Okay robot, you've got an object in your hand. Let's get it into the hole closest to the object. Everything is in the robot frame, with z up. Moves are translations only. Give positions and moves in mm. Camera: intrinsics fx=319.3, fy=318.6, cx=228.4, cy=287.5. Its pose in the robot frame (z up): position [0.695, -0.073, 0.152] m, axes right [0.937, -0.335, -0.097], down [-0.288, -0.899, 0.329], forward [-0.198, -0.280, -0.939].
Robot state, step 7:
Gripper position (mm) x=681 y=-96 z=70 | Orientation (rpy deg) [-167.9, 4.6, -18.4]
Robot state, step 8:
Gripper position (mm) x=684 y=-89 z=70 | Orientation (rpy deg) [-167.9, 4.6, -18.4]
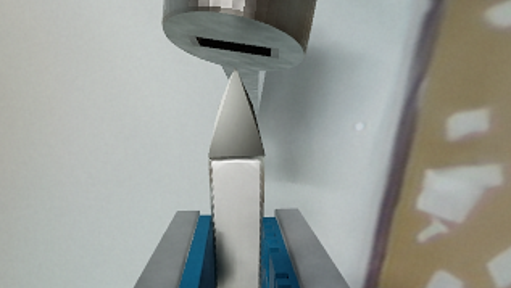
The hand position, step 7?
x=681 y=-96 z=70

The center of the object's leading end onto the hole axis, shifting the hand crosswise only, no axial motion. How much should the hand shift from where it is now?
x=-1 y=0 z=0

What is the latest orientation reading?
[-167.9, 4.6, -18.4]
